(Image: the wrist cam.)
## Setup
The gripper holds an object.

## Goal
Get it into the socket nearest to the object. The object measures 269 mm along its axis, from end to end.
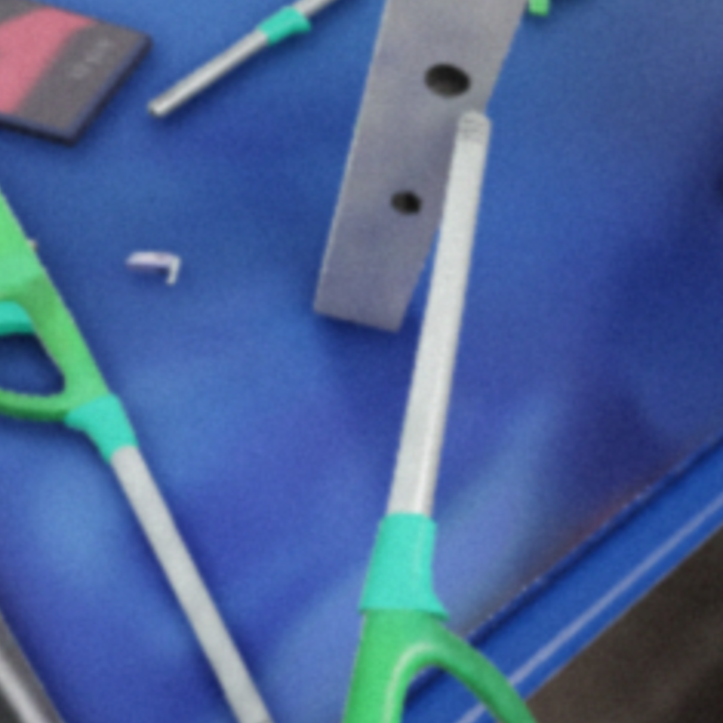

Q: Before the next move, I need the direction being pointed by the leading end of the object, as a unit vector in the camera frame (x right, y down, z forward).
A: [0.09, -0.91, 0.42]
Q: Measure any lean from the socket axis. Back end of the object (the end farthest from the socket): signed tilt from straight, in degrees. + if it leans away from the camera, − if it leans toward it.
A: 5°
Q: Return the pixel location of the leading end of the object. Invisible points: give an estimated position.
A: (475, 119)
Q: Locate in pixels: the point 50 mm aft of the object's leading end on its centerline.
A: (454, 283)
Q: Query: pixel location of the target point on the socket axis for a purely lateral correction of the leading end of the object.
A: (442, 116)
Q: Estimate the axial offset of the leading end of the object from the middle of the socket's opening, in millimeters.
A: 13.4 mm
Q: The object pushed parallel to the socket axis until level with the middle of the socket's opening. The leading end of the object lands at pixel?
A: (480, 84)
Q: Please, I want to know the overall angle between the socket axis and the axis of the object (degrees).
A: 5°
